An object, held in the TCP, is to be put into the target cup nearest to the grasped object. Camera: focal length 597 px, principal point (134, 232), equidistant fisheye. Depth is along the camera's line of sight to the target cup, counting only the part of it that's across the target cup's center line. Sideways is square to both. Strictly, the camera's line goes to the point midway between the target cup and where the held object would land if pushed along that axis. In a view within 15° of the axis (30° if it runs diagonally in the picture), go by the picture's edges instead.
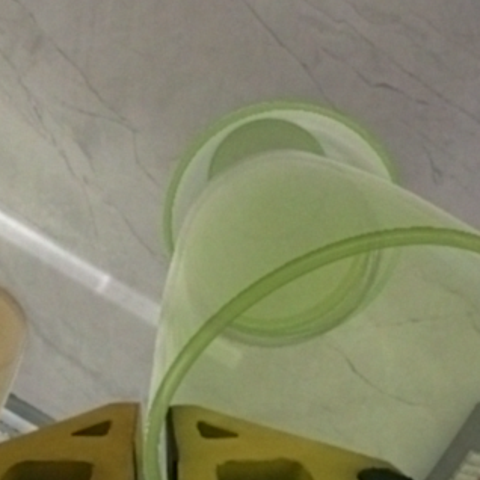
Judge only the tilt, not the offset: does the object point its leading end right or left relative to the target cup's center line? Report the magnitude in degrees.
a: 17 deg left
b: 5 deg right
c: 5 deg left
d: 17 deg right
c
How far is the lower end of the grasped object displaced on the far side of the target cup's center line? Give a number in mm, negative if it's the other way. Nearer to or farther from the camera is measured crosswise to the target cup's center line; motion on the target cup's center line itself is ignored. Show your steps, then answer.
Leading end at (276, 243), target cup at (287, 227)
Gap along the axis ≈ 36.7 mm
Pushed straight in, it lands at (267, 211)
Its miss has a component of 21.7 px towards the camera
Scale that way ≈ 2.92 px/mm
Offset = 21.7 / 2.92 = 7.4 mm
Answer: -7.4
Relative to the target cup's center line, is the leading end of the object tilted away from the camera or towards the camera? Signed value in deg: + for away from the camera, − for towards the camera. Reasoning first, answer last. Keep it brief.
If it were straight, the object would be seen about 18° from end-on
It's seen about 27° from end-on
Its tail end leans 27 - 18 = 9° away from the camera, so its leading end points towards the camera
Answer: -9
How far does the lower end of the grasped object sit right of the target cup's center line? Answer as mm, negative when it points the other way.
-4.5
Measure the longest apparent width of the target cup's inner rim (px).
230
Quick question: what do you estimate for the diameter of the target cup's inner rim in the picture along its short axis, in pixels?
222
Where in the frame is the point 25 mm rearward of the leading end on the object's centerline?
(298, 287)
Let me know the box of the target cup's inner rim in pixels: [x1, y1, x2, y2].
[170, 109, 399, 334]
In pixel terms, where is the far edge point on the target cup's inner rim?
(317, 329)
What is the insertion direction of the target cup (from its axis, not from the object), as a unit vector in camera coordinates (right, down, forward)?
[0.15, -0.27, 0.95]
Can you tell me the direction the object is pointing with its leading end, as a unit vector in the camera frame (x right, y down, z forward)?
[0.01, -0.39, 0.92]
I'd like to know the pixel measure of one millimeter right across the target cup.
3.0
